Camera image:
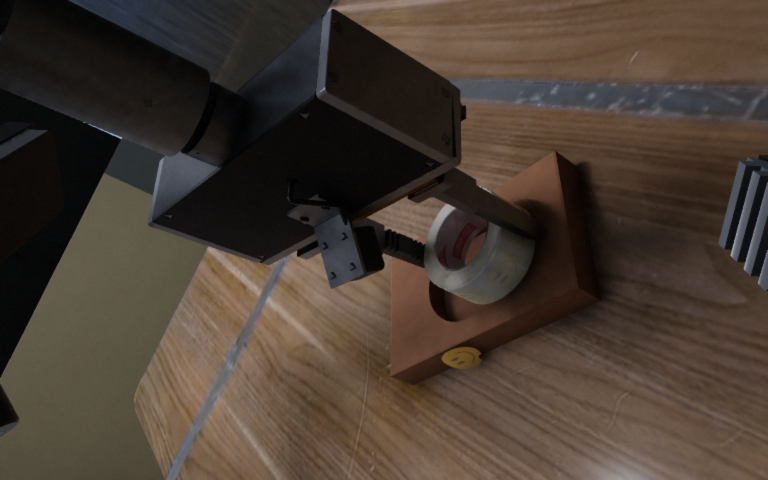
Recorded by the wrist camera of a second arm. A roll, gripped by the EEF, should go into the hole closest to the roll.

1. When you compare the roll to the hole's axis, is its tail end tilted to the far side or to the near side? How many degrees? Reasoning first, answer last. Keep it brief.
Leading end at [494, 254]
30 mm back along its center line: [461, 235]
If it were straight, that would be at [461, 235]
The difference has a component of 0.6 px to the near side
At about 1.0 px/mm, that's 0.6 / 1.0 = 0.6 mm
Its tail end leans asin(0.6 / 30) = 1° that way, so its leading end points to the far side
Final answer: Near side, 1°
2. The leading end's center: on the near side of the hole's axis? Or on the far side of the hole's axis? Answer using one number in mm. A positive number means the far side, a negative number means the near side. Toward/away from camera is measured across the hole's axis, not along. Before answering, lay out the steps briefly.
Leading end at [494, 254], hole at [466, 270]
Gap along the axis ≈ 2.2 mm
Pushed straight in, it lands at [497, 255]
Its miss has a component of 19.7 px to the near side
Scale that way ≈ 1.0 px/mm
Offset = 19.7 / 1.0 = 19.7 mm
Final answer: -19.7
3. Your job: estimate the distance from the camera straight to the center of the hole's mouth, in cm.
47.0 cm
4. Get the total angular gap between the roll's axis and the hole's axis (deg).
1°
